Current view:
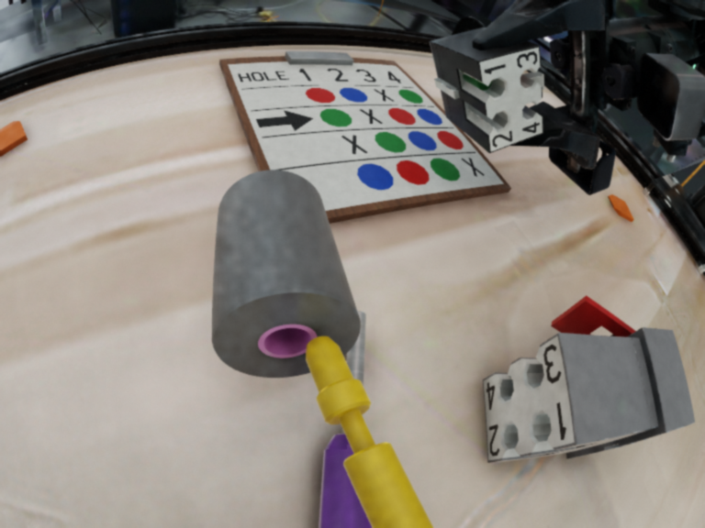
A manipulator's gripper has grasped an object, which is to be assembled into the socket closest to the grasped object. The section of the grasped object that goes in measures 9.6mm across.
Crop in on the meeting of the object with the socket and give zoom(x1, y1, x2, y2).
zoom(150, 228, 450, 528)
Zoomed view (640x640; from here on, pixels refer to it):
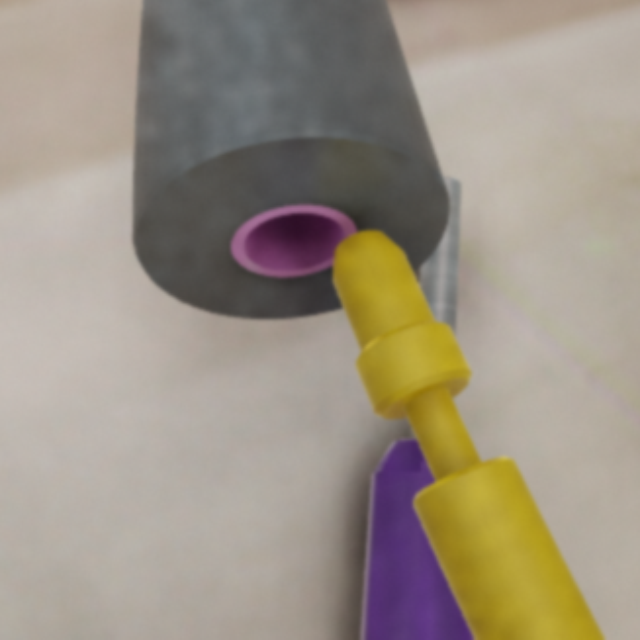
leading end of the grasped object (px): [358, 243]
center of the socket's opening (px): [294, 243]
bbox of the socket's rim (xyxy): [243, 213, 345, 270]
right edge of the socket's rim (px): [345, 234]
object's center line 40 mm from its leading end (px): [532, 623]
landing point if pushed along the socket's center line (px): [354, 222]
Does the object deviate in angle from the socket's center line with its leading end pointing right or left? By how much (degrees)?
left, 9 deg
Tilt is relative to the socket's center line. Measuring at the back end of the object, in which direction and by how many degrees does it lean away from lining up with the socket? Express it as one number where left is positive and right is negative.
-9°
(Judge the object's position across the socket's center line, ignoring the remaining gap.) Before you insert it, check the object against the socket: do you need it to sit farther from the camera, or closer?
Farther
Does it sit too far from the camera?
No.
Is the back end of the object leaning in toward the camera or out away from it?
away
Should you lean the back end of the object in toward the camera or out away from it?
toward
